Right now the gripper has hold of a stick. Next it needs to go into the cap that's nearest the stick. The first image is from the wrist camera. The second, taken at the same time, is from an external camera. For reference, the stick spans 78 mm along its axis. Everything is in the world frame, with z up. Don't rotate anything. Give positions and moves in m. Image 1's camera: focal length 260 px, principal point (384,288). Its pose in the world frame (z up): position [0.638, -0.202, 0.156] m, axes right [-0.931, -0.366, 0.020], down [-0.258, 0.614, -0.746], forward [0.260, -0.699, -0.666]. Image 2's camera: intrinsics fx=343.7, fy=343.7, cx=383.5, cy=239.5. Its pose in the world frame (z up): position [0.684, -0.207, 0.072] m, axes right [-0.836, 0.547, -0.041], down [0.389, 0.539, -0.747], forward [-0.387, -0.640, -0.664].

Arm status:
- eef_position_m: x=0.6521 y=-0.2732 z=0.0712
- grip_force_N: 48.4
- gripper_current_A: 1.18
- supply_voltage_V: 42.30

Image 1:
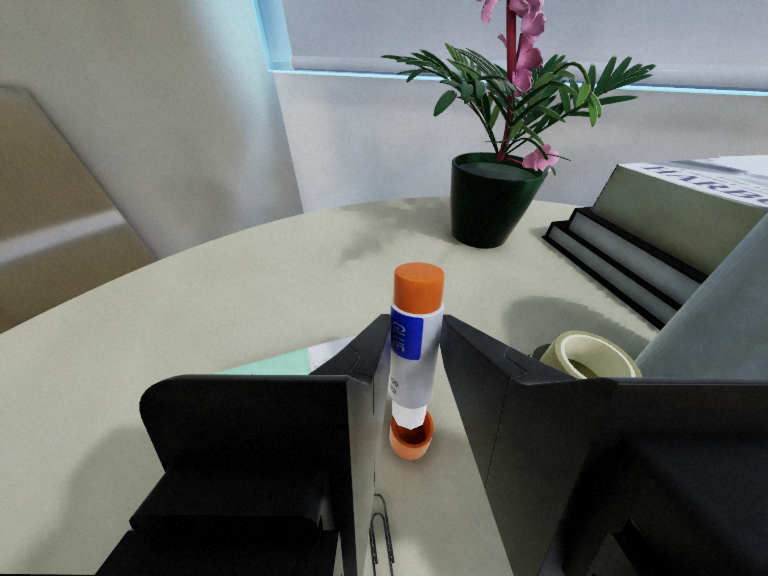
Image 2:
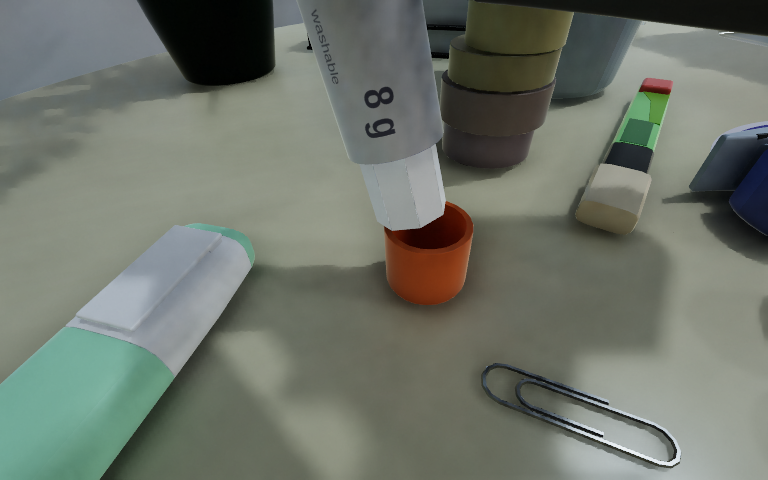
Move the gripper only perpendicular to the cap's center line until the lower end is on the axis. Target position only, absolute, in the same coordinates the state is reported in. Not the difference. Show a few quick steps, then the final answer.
Now at x=0.6521 y=-0.2732 z=0.0712
Move by x=-0.0029 y=0.0029 z=0.0000
x: 0.6521 - 0.0029 = 0.6492
y: -0.2732 + 0.0029 = -0.2703
z: 0.0712 + 0.0000 = 0.0712
Answer: x=0.6492 y=-0.2703 z=0.0712
